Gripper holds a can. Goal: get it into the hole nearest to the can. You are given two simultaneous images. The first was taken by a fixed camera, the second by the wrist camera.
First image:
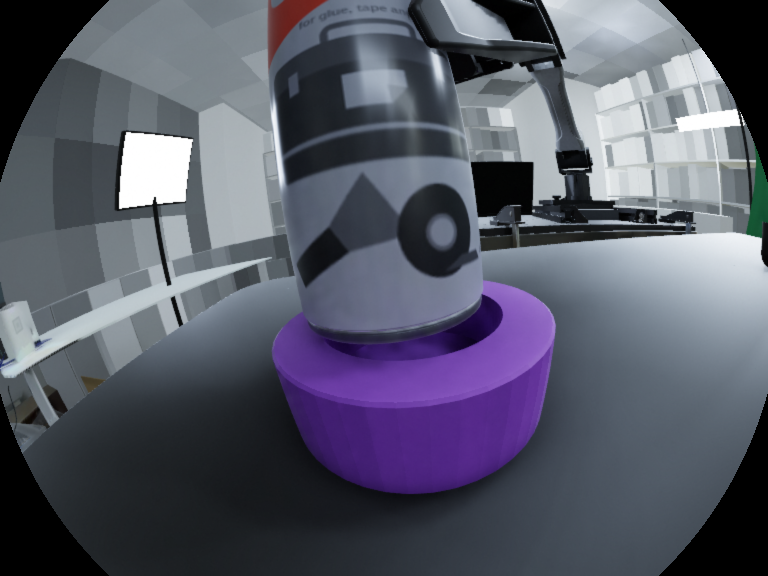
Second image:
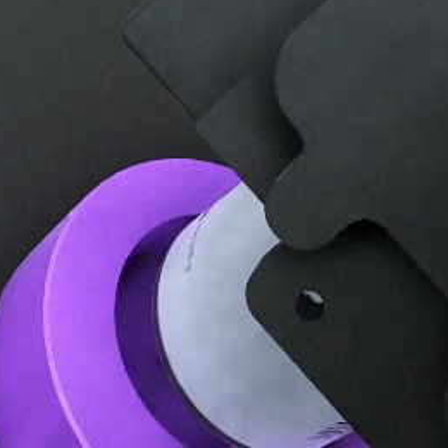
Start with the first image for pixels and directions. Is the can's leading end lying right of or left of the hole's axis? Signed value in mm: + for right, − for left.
-4.7

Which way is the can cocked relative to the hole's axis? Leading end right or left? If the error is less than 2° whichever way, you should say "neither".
neither

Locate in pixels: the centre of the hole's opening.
(411, 313)

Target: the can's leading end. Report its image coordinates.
(394, 305)

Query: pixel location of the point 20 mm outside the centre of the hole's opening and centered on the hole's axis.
(403, 246)

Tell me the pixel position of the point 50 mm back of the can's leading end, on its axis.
(368, 134)

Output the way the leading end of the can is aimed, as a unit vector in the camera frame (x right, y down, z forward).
[0.15, 0.96, 0.25]

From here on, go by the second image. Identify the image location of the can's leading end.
(256, 330)

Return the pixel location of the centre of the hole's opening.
(229, 330)

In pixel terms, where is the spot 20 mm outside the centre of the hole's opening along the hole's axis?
(284, 290)

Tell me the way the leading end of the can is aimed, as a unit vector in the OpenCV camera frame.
[-0.61, 0.57, 0.55]

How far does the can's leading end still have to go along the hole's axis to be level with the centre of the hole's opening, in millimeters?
3.0 mm

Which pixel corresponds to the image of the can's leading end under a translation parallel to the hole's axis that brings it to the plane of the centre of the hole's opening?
(248, 335)

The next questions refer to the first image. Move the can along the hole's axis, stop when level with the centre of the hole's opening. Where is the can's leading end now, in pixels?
(395, 314)

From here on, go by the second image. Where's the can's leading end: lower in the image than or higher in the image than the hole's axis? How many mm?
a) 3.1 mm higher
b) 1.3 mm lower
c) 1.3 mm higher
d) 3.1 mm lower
d

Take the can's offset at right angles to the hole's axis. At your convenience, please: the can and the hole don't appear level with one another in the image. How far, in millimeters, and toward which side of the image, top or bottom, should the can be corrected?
Toward the top, 3.1 mm
